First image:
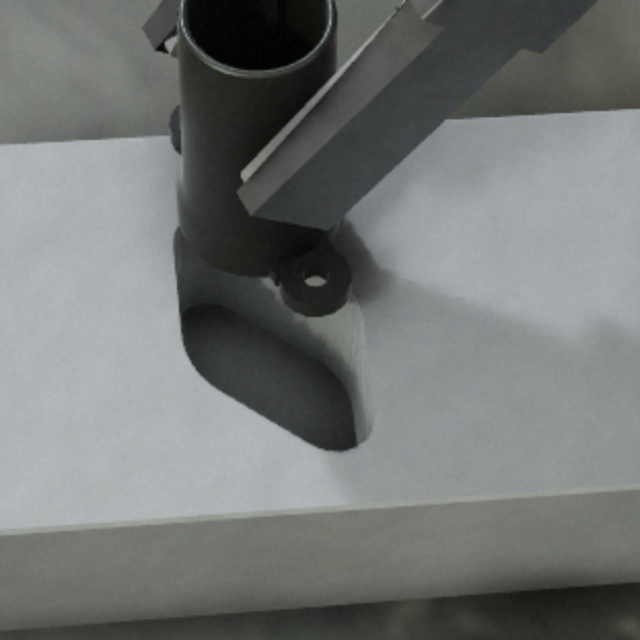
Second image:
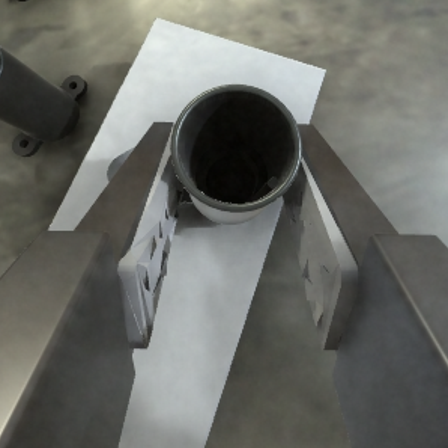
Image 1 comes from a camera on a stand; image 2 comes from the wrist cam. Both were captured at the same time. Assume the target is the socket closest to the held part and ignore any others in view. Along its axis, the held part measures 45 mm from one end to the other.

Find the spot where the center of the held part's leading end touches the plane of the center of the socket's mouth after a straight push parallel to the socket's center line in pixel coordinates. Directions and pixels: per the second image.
(230, 184)
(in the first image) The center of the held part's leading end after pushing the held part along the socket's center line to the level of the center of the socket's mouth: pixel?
(258, 223)
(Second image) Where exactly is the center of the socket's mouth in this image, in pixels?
(177, 166)
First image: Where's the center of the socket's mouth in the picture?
(272, 328)
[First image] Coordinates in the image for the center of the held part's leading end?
(259, 210)
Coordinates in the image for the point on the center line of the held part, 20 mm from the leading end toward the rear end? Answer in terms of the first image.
(258, 126)
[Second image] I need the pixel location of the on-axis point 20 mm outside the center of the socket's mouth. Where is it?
(161, 151)
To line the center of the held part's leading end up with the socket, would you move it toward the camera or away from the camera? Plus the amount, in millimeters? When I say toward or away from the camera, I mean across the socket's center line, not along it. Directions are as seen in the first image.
17.5 mm toward
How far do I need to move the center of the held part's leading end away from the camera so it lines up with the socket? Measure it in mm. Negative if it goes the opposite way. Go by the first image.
-17.5
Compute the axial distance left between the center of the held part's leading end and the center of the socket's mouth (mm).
3.8
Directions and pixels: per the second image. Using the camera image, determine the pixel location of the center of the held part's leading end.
(230, 183)
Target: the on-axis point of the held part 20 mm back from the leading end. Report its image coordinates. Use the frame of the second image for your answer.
(232, 171)
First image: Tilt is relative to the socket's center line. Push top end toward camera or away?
toward
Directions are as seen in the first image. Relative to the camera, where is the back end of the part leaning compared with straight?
Away from the camera
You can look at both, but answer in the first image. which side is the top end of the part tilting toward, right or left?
left
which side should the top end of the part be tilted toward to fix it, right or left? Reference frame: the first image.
right
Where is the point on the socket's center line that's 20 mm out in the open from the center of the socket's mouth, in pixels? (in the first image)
(277, 255)
